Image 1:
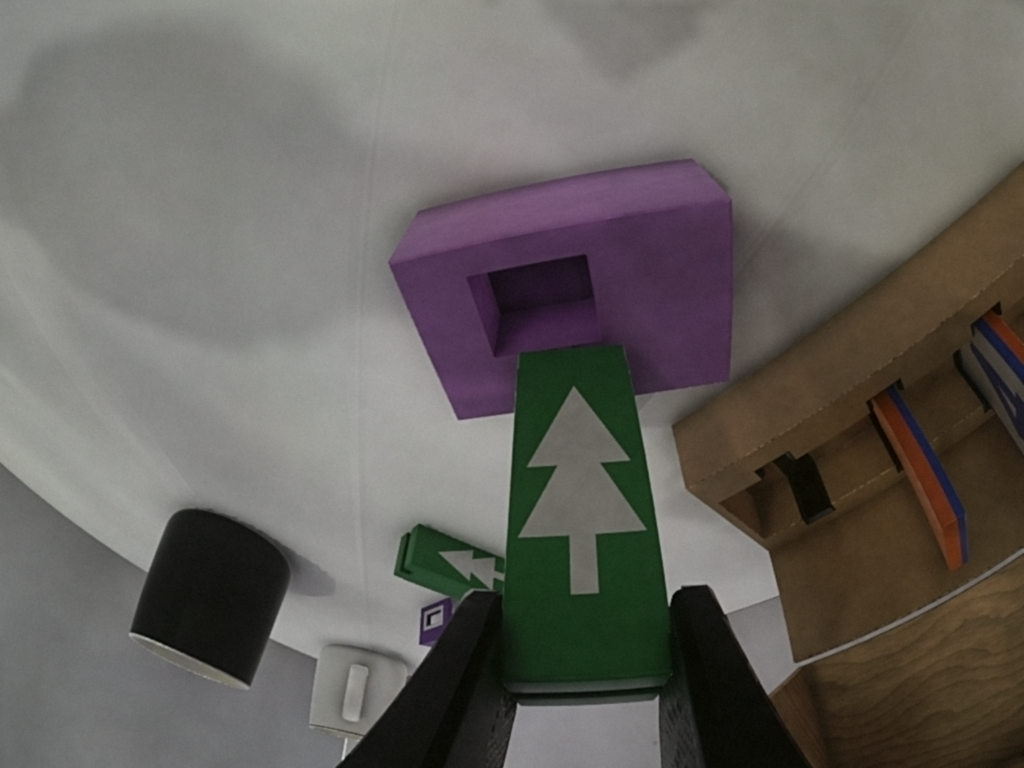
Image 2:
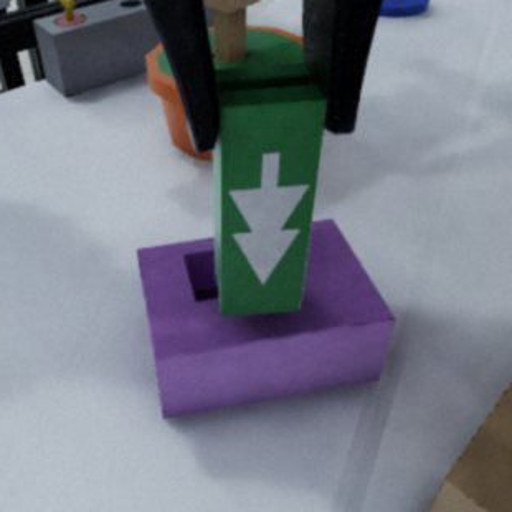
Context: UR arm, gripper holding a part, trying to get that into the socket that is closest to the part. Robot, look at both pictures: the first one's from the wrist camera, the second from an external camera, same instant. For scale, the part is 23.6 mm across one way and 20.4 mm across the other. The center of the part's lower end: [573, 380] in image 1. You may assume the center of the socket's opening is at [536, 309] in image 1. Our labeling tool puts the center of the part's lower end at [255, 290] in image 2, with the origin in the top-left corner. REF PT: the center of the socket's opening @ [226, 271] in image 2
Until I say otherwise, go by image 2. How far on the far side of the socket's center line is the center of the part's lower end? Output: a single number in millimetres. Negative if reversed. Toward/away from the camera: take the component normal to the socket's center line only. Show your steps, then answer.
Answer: Image 2: leading end at [255, 290], socket at [226, 271]
Image 1: leading end at [573, 380], socket at [536, 309]
Let g be the gap along the axis, d the offset away from image 2's camera, and s the offset to the right in image 2
s ≈ 9.3 mm
In image 2 it looks -6.1 mm out along the axis: 0.72 g + 0.7 d - 0.02 s = -6.1
In image 1 it looks 16.3 mm out along the axis: 0.54 g - 0.84 d + 0.02 s = 16.3
Solving: g = 6.4 mm, d = -15.1 mm
Answer: -15.1
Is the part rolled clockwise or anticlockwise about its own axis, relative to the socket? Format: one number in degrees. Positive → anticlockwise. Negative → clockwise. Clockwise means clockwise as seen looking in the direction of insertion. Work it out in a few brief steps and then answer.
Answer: Across its leading end, its midline runs from [217, 293] to [293, 287]
Matched to the socket, that would run from [218, 296] to [291, 285]
So it's rolled about 6° clockwise
Answer: -6
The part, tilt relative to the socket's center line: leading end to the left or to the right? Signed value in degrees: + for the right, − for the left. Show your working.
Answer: Leading end at [255, 290]
50 mm back along its center line: [262, 155]
If it were straight, that would be at [260, 154]
The difference has a component of 2.2 px to the right
At about 3.95 px/mm, that's 2.2 / 3.95 = 0.6 mm
Its back end leans asin(0.6 / 50) = 1° that way, so its leading end points to the left
Answer: -1
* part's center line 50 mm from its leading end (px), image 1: [584, 579]
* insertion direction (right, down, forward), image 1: [0.06, -0.67, 0.74]
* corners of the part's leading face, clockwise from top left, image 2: [214, 270], [286, 265], [300, 312], [221, 318]
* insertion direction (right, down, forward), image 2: [0.07, 0.78, 0.63]
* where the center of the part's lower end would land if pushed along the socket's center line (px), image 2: [254, 304]
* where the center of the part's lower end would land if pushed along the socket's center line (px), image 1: [572, 363]
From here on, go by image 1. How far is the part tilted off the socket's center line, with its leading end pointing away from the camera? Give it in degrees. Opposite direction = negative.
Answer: 0
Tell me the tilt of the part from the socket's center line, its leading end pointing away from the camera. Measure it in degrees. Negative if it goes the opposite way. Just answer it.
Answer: 0
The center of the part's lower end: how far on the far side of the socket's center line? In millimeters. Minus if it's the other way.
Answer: 15.8
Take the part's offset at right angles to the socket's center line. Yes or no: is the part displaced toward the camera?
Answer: No
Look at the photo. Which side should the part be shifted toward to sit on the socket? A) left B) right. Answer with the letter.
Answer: A
